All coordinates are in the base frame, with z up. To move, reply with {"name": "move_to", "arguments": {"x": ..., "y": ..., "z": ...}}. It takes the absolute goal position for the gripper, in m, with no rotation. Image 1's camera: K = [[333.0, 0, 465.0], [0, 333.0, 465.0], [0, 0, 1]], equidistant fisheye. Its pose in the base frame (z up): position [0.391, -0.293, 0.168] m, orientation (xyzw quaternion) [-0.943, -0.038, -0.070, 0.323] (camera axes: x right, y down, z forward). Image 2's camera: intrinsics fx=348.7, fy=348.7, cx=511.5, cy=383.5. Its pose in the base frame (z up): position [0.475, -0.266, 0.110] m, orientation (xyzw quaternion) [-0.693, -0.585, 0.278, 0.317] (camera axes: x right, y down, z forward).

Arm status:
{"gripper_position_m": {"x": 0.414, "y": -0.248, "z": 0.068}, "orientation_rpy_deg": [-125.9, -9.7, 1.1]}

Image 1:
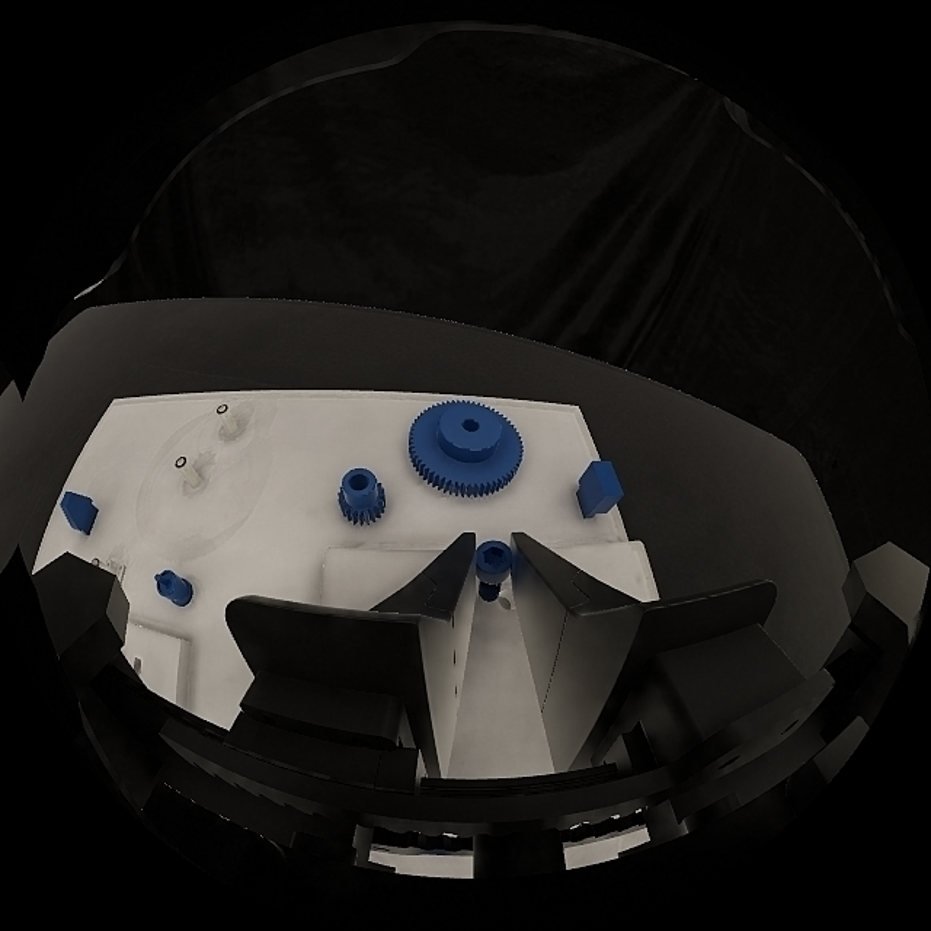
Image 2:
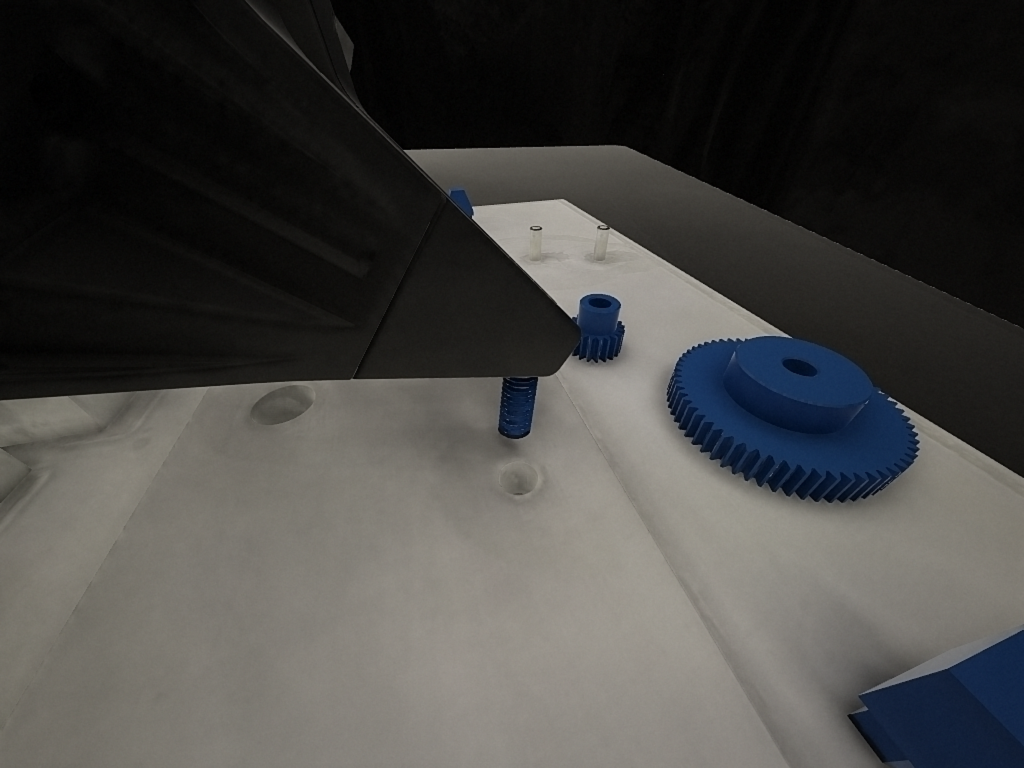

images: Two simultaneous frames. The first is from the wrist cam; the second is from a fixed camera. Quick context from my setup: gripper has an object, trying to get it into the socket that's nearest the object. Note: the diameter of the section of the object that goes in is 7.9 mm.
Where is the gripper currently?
{"x": 0.414, "y": -0.248, "z": 0.068}
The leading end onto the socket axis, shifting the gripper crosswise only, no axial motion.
{"name": "move_to", "arguments": {"x": 0.424, "y": -0.249, "z": 0.068}}
